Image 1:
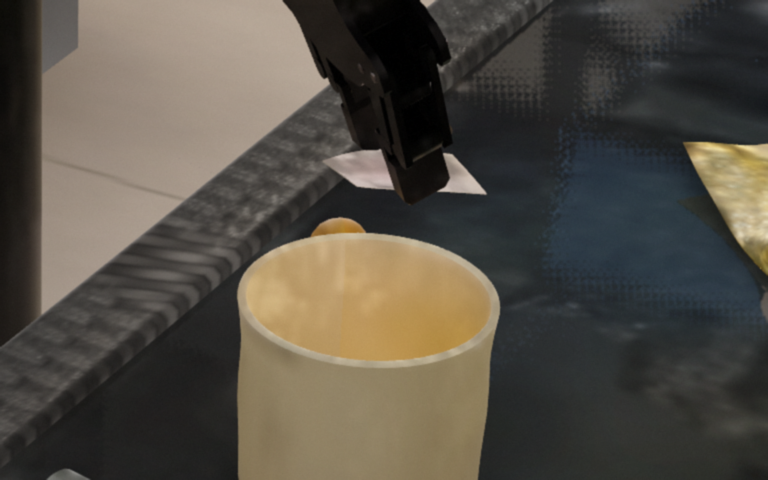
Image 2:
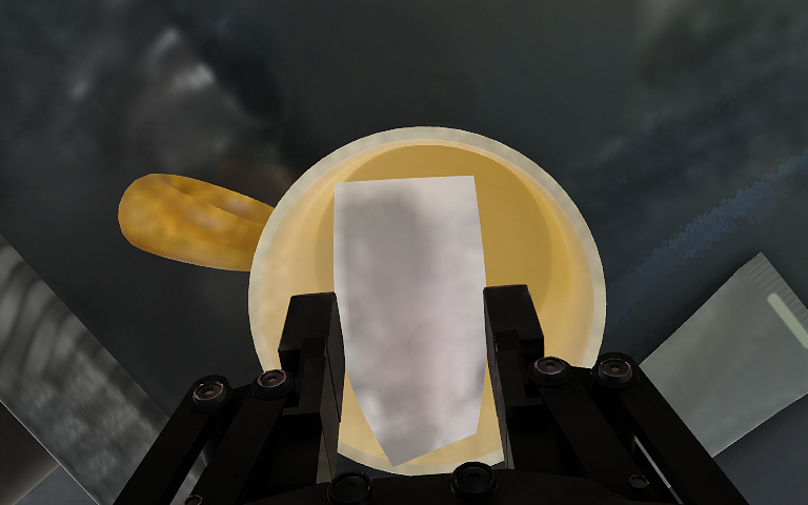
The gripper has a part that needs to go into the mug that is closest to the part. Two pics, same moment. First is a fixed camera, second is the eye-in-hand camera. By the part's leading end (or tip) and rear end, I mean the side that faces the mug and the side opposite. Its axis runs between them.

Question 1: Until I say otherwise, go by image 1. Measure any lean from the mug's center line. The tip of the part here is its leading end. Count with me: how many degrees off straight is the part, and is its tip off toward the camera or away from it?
4 degrees, toward the camera.
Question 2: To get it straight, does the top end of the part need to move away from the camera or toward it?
Toward
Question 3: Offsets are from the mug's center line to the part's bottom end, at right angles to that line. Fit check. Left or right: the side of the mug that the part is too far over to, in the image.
Right
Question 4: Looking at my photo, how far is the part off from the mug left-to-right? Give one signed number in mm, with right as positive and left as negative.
+4 mm
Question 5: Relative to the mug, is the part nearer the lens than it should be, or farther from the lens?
Farther
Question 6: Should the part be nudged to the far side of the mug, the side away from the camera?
No
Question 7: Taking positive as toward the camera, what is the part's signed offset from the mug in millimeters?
-3 mm
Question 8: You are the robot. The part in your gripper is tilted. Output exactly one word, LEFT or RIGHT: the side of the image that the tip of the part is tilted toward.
LEFT
